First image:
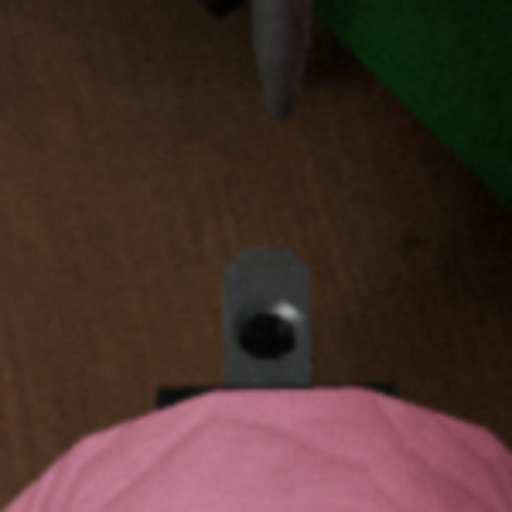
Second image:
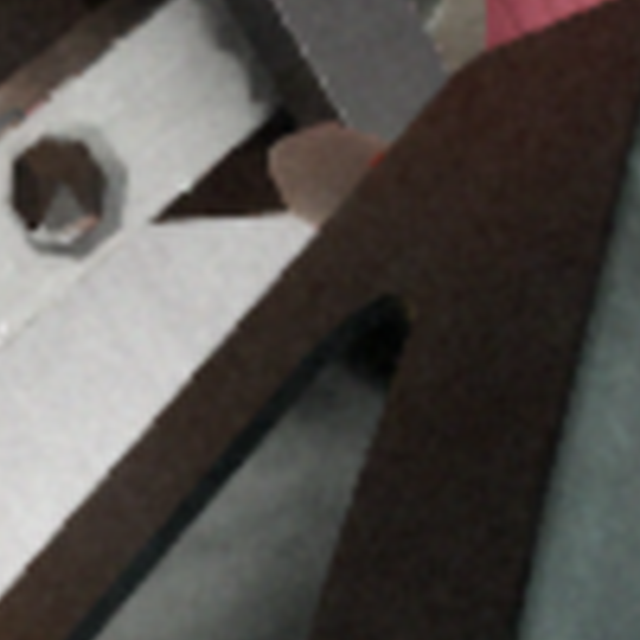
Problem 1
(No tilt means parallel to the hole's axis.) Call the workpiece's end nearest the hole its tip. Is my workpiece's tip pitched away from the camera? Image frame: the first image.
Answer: No.
